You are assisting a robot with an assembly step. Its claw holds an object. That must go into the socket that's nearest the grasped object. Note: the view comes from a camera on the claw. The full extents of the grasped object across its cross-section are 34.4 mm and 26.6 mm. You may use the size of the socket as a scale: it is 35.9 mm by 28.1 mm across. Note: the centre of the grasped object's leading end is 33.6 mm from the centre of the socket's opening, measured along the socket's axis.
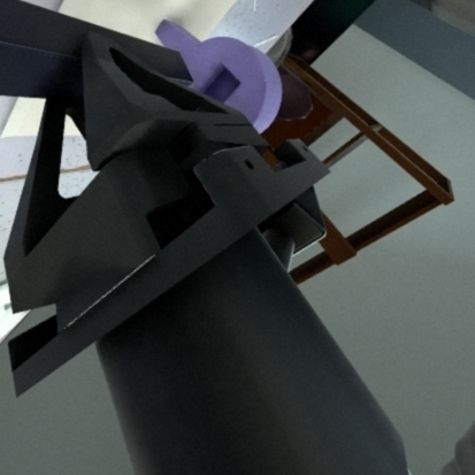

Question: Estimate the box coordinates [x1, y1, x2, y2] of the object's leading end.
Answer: [148, 50, 195, 107]
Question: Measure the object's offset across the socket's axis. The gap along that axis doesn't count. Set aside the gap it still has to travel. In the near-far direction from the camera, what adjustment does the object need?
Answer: Move it nearer the camera.
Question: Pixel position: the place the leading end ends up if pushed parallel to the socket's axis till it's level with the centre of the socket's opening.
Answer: [197, 84]
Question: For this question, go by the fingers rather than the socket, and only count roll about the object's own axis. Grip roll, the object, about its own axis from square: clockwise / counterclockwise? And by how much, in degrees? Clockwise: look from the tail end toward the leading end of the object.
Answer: clockwise, 13°
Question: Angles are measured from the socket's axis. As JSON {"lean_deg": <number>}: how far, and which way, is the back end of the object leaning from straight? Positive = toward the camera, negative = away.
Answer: {"lean_deg": 3}
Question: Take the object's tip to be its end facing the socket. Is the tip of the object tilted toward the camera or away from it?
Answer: away
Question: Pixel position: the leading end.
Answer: [170, 79]
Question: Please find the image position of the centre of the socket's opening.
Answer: [213, 88]
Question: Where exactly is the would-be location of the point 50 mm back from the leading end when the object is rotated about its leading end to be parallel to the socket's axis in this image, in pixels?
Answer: [114, 68]
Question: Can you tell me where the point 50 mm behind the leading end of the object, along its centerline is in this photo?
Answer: [117, 69]
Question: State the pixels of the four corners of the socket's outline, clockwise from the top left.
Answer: [217, 58], [241, 83], [210, 117], [190, 92]
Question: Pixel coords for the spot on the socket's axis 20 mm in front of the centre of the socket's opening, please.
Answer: [198, 85]
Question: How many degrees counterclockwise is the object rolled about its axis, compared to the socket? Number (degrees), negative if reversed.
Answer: -15
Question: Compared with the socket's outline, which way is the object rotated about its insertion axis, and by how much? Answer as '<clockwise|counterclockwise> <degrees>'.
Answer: clockwise 15
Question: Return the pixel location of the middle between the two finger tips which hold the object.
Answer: [77, 63]
